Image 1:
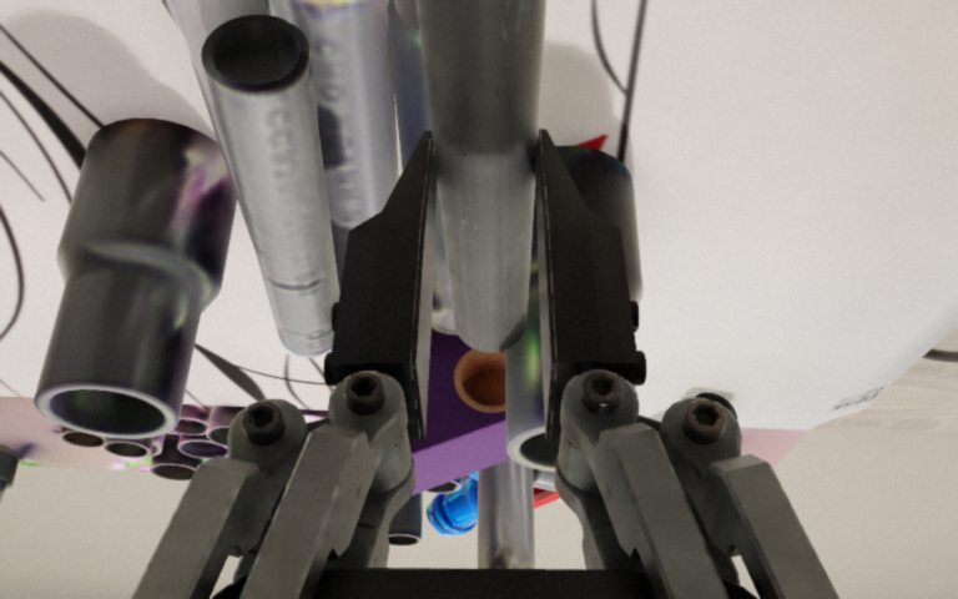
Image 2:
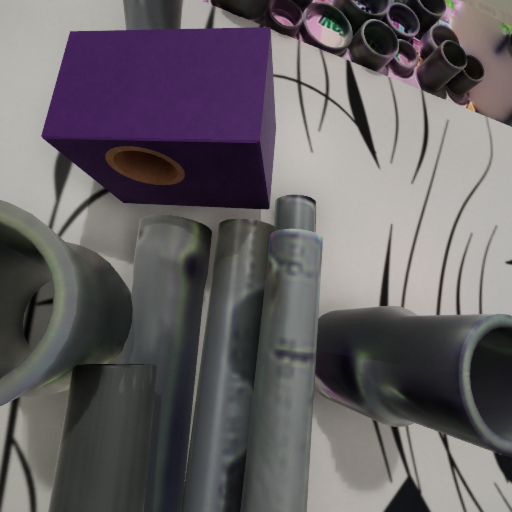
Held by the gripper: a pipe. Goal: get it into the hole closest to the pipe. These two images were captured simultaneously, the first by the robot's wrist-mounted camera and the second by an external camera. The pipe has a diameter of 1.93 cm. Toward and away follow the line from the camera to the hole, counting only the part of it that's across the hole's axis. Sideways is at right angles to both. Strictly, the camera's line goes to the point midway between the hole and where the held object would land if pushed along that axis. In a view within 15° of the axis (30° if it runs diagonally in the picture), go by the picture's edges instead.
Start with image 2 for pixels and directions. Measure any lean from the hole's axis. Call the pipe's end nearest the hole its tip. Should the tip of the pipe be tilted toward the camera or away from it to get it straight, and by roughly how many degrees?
Toward the camera, 6°

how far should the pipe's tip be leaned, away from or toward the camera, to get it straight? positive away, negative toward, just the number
-6°

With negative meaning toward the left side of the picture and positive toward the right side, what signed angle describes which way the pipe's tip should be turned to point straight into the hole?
+3°

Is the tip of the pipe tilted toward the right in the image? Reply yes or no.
no

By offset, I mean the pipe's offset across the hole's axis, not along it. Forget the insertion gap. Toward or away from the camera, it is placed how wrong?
Too much toward the camera
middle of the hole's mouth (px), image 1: (491, 378)
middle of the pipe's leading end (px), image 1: (490, 319)
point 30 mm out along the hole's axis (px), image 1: (496, 334)
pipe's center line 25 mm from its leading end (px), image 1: (489, 277)
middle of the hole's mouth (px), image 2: (146, 167)
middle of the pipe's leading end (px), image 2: (117, 364)
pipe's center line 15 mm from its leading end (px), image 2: (108, 431)
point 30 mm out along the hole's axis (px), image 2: (130, 256)
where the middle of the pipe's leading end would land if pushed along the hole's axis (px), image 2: (155, 151)
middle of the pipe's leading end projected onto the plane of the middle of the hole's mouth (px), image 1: (482, 411)

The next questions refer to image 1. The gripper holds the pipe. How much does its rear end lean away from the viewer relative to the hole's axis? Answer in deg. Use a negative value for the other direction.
-6

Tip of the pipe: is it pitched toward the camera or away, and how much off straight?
Away, 6°

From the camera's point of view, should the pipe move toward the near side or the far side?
Toward the far side.
